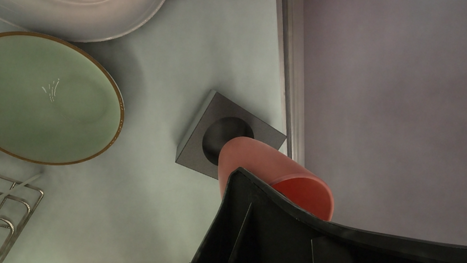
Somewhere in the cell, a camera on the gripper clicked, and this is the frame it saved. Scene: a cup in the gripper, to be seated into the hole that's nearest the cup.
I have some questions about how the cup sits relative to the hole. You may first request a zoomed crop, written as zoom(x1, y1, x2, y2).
zoom(170, 100, 280, 210)
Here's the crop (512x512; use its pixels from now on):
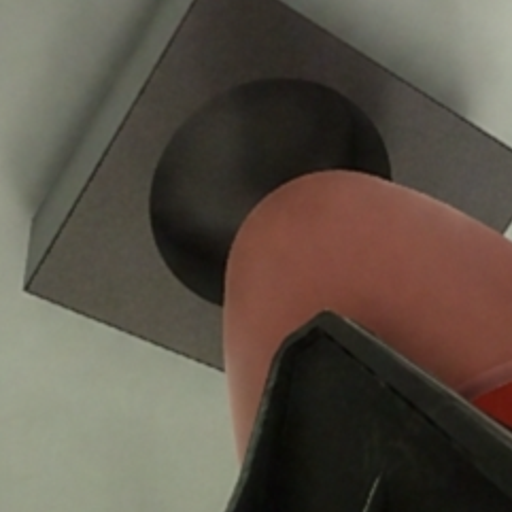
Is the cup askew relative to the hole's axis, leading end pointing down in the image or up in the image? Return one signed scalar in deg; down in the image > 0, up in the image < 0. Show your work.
Leading end at [324, 262]
30 mm back along its center line: [362, 318]
If it were straight, that would be at [362, 317]
The difference has a component of 1.6 px down in the image
At about 3.8 px/mm, that's 1.6 / 3.8 = 0.4 mm
Its tail end leans asin(0.4 / 30) = 1° that way, so its leading end points up in the image
=> -1
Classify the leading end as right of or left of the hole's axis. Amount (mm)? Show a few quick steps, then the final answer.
Leading end at [324, 262], hole at [275, 200]
Gap along the axis ≈ 20.8 mm
Pushed straight in, it lands at [303, 232]
Its miss has a component of 28.1 px right
Scale that way ≈ 3.35 px/mm
Offset = 28.1 / 3.35 = 8.4 mm
=> right, 8.4 mm
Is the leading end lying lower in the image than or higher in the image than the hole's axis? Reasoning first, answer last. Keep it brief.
Leading end at [324, 262], hole at [275, 200]
Gap along the axis ≈ 20.8 mm
Pushed straight in, it lands at [303, 232]
Its miss has a component of 34.6 px down in the image
Scale that way ≈ 3.19 px/mm
Offset = 34.6 / 3.19 = 10.8 mm
=> lower
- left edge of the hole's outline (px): [148, 213]
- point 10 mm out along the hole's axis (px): [284, 213]
